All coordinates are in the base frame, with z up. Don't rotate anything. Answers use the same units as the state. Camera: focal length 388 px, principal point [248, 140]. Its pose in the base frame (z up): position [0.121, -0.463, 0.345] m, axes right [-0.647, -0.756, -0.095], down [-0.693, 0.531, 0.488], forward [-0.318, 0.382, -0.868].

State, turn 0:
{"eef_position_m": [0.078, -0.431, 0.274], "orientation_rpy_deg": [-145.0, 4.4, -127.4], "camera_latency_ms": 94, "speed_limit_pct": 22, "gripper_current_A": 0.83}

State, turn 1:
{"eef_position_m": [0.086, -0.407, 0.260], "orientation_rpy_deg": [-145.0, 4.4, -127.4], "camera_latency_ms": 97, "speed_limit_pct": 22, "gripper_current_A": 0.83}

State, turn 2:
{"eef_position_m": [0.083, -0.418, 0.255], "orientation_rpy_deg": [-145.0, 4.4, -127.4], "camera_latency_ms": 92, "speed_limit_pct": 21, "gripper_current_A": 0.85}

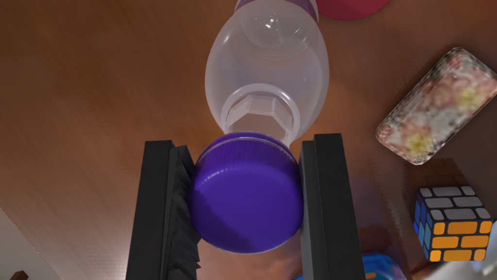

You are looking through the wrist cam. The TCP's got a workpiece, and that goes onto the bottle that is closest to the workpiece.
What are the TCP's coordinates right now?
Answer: [0.083, -0.418, 0.255]
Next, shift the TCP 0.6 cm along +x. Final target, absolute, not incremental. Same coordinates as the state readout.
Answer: [0.089, -0.418, 0.255]
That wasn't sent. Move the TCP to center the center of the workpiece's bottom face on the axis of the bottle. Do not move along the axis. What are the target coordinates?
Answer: [0.080, -0.416, 0.255]
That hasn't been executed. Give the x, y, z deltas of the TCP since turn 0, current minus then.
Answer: [0.005, 0.013, -0.019]
